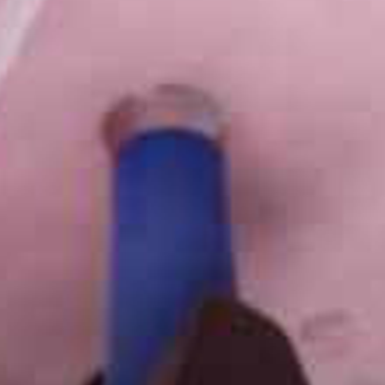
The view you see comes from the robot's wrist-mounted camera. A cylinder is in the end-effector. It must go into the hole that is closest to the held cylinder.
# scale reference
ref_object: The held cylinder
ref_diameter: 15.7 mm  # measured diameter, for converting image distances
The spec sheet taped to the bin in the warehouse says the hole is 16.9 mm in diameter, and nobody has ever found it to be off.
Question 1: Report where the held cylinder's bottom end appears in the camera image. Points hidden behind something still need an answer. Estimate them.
(169, 165)

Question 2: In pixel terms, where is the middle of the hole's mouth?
(161, 127)

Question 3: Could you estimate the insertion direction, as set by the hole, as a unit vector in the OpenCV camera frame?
[-0.18, -0.73, 0.66]

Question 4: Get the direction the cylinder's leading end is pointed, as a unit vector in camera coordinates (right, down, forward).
[-0.03, -0.70, 0.71]

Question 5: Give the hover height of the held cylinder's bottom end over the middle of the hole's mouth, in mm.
7.2 mm

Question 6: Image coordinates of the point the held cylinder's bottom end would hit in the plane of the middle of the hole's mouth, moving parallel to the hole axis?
(160, 125)

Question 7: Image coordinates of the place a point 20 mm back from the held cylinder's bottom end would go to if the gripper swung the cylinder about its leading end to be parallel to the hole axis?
(199, 295)

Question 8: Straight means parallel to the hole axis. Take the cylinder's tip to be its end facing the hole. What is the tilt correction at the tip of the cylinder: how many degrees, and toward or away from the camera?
4.6° toward the camera

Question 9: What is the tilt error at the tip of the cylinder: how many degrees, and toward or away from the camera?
4.6° away from the camera

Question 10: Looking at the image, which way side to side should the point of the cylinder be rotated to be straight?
Left

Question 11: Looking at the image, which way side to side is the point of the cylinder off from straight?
Right

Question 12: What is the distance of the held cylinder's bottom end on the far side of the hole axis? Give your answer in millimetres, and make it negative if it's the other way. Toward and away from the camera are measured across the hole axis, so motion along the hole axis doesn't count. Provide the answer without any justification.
-0.4
